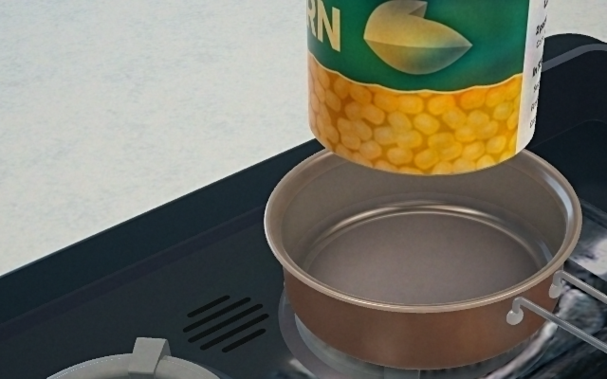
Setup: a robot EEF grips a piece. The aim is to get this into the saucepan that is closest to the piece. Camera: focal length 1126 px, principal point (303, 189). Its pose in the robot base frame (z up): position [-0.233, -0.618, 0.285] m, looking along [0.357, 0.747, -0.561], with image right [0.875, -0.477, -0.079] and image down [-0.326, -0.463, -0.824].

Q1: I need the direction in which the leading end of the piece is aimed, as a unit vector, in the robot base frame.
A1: [-0.08, -0.02, -1.00]
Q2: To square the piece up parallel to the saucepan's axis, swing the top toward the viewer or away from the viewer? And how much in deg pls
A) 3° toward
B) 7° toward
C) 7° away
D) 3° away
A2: A
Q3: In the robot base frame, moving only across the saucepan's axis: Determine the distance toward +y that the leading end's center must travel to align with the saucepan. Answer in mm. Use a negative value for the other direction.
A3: 0.2
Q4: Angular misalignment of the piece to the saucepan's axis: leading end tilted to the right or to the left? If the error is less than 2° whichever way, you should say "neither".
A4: left
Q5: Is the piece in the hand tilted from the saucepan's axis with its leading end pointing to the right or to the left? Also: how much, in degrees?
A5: left, 3°
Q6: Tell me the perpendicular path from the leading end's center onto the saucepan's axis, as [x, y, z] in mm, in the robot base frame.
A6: [-0.4, 0.2, 0.0]
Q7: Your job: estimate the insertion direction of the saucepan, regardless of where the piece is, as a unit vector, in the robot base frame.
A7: [0.00, 0.00, -1.00]
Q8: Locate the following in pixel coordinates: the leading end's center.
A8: (420, 120)
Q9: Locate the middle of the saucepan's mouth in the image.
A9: (421, 208)
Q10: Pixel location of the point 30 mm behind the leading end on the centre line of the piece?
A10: (424, 25)
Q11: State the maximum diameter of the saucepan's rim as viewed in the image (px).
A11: 295 px
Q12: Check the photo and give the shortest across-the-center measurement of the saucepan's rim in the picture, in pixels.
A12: 170 px
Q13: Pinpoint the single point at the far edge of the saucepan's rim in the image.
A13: (419, 131)
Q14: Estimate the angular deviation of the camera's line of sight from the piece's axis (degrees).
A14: 63°
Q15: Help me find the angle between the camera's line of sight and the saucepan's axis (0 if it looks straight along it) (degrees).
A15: 55°
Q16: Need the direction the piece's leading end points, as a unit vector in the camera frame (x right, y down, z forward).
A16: [0.01, 0.86, 0.51]
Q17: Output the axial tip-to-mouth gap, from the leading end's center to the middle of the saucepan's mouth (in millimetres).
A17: 31.9 mm
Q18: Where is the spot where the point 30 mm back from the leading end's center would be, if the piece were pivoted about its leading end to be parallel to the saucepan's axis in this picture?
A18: (418, 28)
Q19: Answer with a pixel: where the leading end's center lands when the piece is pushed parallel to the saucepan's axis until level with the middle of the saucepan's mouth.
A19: (422, 208)
